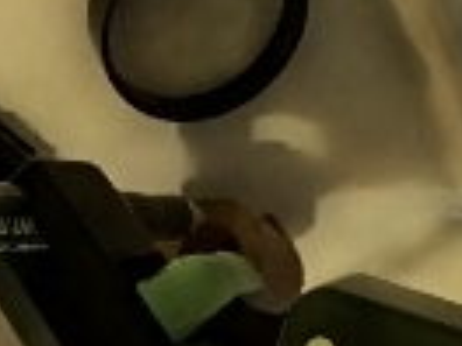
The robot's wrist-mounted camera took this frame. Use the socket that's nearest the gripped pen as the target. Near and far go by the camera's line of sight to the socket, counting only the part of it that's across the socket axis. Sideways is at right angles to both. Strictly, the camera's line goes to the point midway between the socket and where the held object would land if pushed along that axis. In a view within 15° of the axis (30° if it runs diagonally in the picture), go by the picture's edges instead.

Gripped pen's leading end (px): (201, 217)
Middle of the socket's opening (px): (208, 253)
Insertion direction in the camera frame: [0.38, 0.29, 0.88]
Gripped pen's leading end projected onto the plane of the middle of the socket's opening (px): (205, 220)
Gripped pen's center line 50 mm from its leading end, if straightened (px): (110, 163)

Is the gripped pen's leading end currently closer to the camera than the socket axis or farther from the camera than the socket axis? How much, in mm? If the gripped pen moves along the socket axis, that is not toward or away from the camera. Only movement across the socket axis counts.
Farther, 5.4 mm

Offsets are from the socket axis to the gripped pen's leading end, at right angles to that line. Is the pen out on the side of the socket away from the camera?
Yes

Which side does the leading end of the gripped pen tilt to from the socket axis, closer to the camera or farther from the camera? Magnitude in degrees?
Farther, 6.3 deg

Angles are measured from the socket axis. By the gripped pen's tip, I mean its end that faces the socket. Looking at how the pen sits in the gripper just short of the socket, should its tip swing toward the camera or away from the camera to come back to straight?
Its tip should swing 6.3° toward the camera.

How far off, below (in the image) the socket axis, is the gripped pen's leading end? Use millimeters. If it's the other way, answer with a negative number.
-7.3

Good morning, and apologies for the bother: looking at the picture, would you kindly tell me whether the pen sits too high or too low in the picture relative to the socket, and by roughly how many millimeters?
Too high, by 7.3 mm

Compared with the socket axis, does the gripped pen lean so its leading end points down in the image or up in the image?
Up
